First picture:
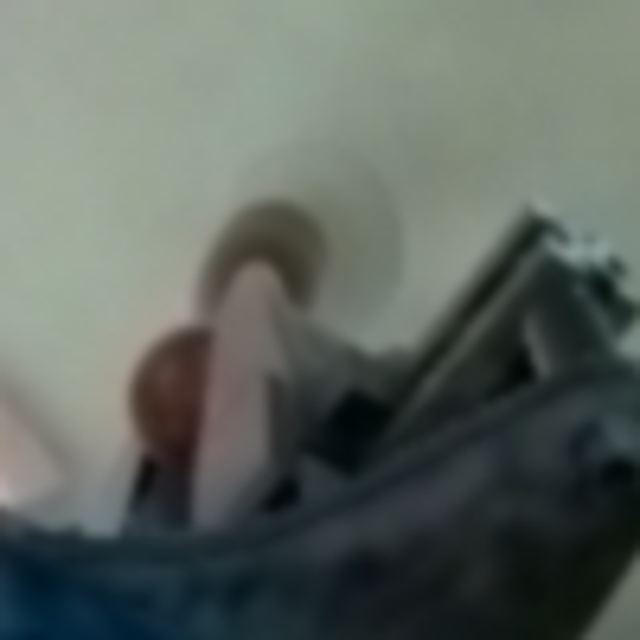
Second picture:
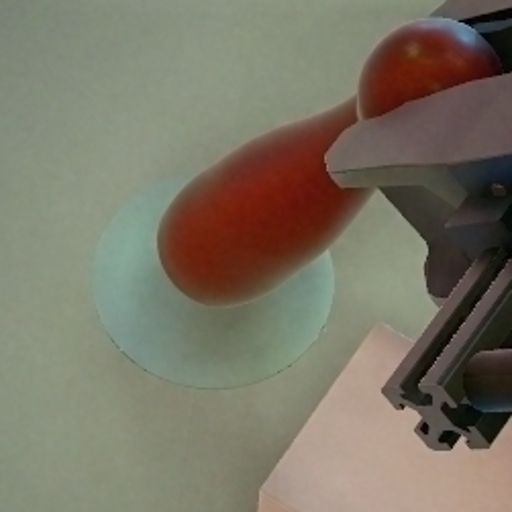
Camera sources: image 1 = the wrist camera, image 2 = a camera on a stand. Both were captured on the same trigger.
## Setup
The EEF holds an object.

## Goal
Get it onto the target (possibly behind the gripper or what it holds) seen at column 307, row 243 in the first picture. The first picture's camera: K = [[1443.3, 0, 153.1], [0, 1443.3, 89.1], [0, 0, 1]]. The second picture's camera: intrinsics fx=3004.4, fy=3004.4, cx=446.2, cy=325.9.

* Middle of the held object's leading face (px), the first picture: (278, 248)
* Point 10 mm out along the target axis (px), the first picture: (274, 251)
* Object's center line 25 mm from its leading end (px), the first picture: (253, 297)
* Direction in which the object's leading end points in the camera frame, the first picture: [0.23, -0.18, 0.96]
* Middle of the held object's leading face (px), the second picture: (210, 251)
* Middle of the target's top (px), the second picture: (213, 277)
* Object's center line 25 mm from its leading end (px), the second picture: (292, 192)
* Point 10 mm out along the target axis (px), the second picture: (215, 244)
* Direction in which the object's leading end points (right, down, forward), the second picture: [-0.49, 0.29, 0.82]
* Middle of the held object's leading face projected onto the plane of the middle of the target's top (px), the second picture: (209, 277)
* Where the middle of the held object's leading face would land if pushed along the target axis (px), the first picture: (304, 242)
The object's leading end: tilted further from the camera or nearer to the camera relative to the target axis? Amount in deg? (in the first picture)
21 degrees further
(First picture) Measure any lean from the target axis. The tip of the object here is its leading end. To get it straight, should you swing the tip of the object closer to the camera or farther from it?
closer
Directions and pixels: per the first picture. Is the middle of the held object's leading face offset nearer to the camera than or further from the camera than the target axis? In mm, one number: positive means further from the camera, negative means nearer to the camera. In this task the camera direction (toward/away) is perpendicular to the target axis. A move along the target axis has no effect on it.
0
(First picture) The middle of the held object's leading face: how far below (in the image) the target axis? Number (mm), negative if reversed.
0
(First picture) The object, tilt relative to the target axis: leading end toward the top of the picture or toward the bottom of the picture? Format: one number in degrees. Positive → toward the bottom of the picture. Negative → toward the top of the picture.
-14
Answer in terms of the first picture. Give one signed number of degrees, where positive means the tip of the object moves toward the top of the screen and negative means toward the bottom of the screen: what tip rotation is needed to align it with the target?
-14
